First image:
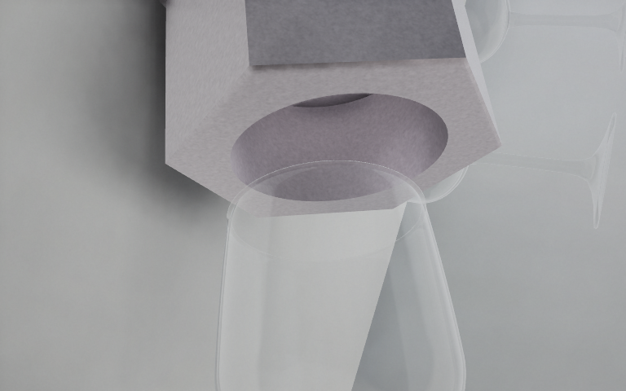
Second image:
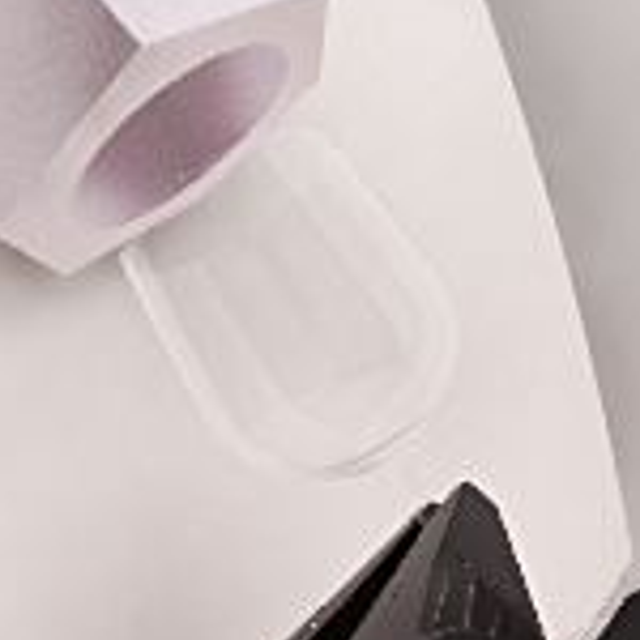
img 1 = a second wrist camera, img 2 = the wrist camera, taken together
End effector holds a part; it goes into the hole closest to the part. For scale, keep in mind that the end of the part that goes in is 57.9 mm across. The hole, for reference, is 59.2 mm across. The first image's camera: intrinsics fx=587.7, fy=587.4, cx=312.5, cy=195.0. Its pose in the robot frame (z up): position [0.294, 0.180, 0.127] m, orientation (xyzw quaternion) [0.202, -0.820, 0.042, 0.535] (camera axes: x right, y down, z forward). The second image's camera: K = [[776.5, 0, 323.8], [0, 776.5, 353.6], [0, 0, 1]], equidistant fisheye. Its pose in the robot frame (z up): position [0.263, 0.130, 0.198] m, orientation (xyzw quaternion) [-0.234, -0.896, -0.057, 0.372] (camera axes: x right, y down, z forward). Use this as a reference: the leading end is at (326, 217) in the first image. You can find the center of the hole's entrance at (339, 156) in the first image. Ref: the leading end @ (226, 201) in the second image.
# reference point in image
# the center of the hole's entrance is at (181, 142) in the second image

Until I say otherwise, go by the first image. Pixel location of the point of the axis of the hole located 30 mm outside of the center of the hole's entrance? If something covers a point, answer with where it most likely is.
(353, 260)
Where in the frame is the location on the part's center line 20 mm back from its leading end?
(331, 284)
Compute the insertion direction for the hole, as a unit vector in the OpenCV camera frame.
[-0.10, -0.90, 0.42]
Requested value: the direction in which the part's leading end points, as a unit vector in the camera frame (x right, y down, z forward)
[-0.05, -0.84, 0.54]
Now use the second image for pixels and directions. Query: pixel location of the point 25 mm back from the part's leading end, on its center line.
(285, 293)
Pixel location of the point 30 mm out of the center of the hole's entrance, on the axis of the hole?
(267, 246)
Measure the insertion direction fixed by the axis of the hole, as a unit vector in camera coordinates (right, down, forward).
[-0.63, -0.77, 0.02]
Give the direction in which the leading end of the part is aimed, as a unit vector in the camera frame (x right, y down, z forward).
[-0.54, -0.83, 0.12]
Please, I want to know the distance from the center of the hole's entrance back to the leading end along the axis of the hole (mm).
15
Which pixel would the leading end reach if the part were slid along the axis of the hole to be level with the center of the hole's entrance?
(187, 154)
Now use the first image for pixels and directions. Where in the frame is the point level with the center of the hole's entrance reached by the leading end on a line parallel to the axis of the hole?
(320, 170)
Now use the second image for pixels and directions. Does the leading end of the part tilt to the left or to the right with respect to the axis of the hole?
Right
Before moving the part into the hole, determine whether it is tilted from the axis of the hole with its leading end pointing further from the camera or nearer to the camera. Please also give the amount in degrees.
6° further
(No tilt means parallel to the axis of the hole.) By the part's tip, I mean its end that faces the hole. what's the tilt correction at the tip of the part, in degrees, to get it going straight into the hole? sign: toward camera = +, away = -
+6°
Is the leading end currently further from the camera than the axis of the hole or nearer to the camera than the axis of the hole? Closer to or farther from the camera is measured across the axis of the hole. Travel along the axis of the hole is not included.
Further
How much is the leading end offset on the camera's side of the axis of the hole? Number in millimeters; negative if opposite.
-9
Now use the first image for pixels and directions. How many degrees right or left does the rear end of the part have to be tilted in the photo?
2° right.
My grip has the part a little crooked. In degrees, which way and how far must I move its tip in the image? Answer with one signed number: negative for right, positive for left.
2°
